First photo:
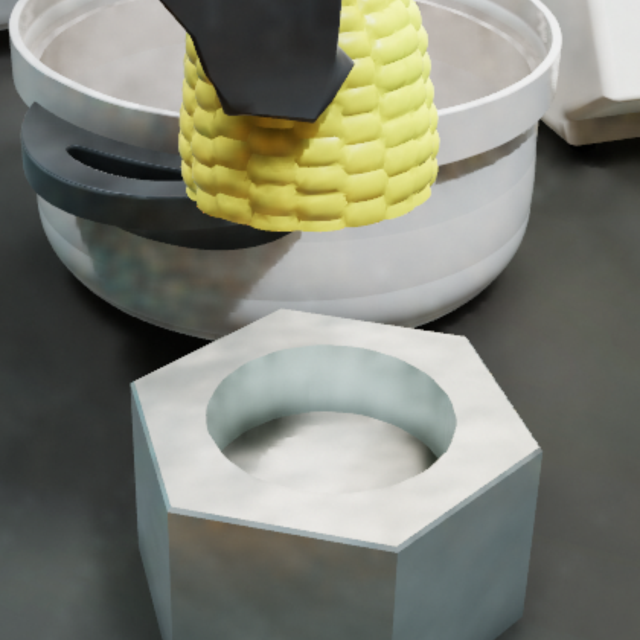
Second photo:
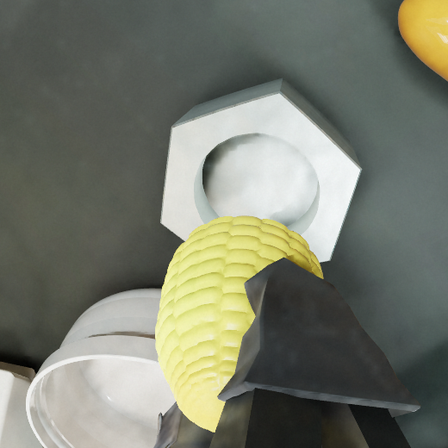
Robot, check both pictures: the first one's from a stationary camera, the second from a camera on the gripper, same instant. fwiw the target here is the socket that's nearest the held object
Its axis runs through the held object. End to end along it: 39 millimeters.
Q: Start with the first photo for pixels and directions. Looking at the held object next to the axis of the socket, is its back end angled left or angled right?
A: left
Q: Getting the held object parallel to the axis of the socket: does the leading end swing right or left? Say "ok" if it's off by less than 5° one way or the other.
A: ok
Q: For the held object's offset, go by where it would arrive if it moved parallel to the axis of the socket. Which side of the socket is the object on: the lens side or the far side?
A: the far side
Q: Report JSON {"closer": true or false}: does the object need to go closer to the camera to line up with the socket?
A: {"closer": true}
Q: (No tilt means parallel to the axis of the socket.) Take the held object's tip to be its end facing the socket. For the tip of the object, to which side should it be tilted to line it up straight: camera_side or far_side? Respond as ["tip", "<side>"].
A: ["tip", "far_side"]
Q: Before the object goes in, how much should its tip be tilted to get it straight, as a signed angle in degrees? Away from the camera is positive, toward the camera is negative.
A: +4.7°
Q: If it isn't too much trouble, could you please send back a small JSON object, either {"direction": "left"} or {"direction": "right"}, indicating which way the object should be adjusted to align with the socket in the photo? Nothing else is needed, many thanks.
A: {"direction": "right"}
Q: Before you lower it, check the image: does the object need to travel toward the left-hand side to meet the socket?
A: No
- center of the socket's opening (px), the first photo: (332, 413)
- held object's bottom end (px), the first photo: (312, 183)
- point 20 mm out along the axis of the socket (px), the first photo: (335, 300)
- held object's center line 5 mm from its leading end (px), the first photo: (311, 150)
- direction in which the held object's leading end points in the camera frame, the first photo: [0.00, 0.91, 0.42]
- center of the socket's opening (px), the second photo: (255, 195)
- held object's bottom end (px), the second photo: (245, 281)
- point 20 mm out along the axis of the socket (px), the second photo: (249, 224)
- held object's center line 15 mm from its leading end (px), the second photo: (238, 325)
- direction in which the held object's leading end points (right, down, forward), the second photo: [0.10, -0.71, 0.70]
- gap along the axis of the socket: 36.0 mm
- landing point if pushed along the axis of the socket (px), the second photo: (257, 216)
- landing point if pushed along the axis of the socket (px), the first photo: (307, 390)
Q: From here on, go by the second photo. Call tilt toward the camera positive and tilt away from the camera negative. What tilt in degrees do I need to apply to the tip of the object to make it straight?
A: -5.3°
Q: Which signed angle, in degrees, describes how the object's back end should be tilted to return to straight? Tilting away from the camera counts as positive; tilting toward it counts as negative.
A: -5.3°
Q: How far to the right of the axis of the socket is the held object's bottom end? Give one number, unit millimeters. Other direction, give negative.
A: 1.9
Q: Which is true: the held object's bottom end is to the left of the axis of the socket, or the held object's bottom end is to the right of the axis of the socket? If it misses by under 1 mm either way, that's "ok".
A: right
